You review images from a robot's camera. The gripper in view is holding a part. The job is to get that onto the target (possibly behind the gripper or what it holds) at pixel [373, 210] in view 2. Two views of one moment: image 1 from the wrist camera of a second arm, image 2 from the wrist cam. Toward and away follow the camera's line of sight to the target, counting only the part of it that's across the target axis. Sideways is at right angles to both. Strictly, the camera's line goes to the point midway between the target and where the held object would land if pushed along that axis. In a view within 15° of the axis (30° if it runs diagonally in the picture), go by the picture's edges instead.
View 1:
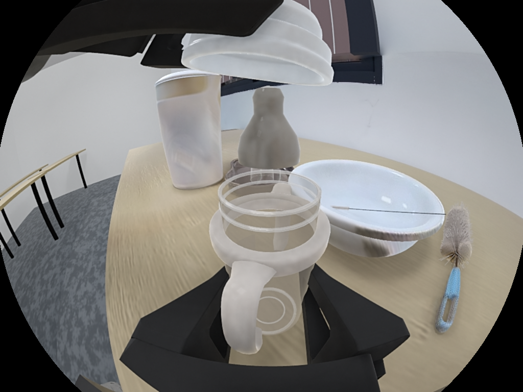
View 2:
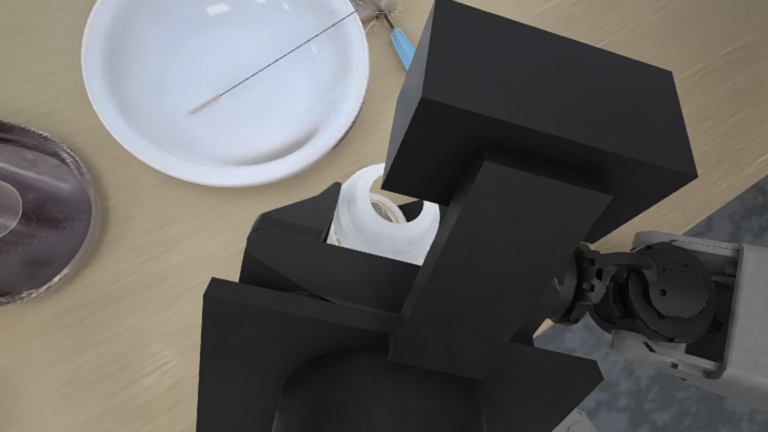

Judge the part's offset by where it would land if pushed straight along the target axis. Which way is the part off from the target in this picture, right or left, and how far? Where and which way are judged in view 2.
Right, 6.8 mm

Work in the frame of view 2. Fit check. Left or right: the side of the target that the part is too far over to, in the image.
Right

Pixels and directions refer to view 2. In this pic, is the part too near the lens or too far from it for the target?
Too near

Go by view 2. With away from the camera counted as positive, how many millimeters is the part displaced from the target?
-1.4 mm

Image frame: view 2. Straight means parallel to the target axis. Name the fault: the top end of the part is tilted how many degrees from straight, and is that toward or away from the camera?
10 degrees away from the camera

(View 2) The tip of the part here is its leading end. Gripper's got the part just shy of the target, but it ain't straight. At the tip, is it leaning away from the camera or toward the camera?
Toward

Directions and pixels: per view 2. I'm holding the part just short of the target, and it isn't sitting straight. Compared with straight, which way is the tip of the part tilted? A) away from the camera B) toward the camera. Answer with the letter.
B
